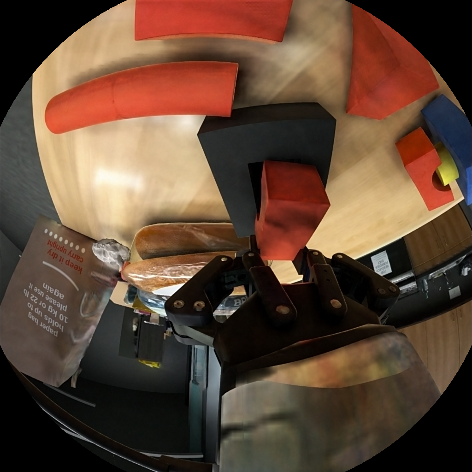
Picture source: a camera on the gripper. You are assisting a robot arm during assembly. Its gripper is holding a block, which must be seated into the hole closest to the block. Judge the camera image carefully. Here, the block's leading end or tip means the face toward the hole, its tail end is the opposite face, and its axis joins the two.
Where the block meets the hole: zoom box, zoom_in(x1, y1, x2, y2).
zoom_in(190, 110, 320, 240)
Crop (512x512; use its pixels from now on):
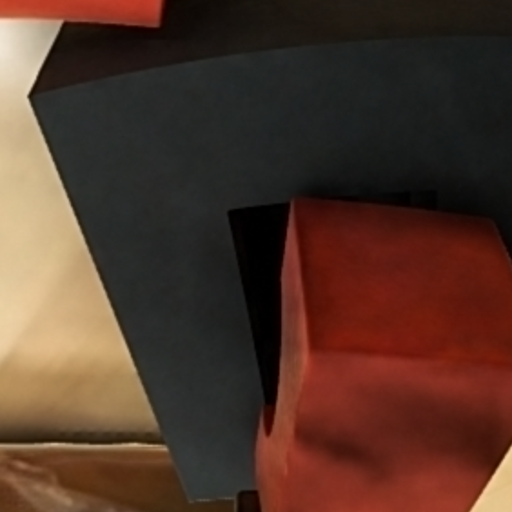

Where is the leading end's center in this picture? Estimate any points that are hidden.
[357, 350]

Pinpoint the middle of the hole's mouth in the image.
[342, 343]

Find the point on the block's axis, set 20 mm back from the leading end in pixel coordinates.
[368, 426]

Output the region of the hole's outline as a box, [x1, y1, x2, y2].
[226, 189, 437, 452]

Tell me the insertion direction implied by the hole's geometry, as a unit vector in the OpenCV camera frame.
[0.03, -0.85, 0.52]

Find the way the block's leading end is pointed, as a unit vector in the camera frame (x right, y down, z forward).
[0.04, -0.85, 0.53]

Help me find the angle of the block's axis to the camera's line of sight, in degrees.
47

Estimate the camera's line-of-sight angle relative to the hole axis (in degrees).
47

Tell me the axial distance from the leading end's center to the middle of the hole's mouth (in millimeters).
2.6

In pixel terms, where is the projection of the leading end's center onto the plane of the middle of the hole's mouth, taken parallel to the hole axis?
[355, 341]

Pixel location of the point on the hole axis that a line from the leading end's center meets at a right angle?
[344, 352]

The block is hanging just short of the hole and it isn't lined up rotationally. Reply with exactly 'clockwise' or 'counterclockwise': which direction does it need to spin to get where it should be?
counterclockwise

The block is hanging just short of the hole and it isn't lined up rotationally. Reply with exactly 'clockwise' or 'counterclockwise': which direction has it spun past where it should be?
clockwise

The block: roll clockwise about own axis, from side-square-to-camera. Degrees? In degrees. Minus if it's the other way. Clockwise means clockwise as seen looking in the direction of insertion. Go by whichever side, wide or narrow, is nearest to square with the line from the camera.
17

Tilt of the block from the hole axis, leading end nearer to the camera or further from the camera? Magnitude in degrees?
1° further

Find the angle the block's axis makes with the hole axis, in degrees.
1
